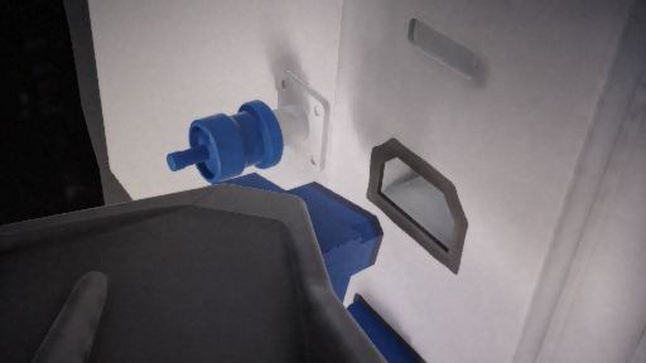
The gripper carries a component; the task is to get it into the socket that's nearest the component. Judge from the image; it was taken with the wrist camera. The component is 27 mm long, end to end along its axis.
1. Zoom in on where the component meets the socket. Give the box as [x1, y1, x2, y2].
[290, 40, 580, 330]
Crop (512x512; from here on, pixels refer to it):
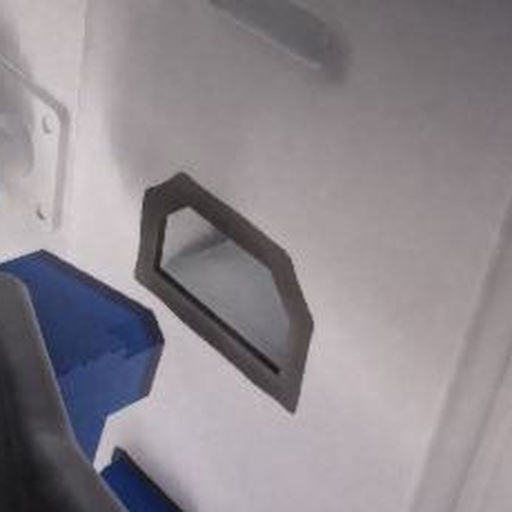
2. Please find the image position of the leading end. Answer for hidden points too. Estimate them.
[86, 315]
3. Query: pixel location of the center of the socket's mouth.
[220, 280]
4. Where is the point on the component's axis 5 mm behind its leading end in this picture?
[52, 329]
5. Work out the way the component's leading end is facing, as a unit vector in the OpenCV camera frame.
[0.62, -0.21, 0.76]
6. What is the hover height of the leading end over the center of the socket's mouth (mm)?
13.4 mm
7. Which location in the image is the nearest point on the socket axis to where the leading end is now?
[105, 326]
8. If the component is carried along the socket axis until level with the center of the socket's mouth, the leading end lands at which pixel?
[200, 270]
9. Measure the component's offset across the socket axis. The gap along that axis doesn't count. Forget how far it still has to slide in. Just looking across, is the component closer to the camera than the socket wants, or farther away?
farther away
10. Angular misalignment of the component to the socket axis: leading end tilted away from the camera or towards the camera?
Away
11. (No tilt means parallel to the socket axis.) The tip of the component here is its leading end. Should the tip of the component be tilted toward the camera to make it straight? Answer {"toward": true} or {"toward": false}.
{"toward": true}
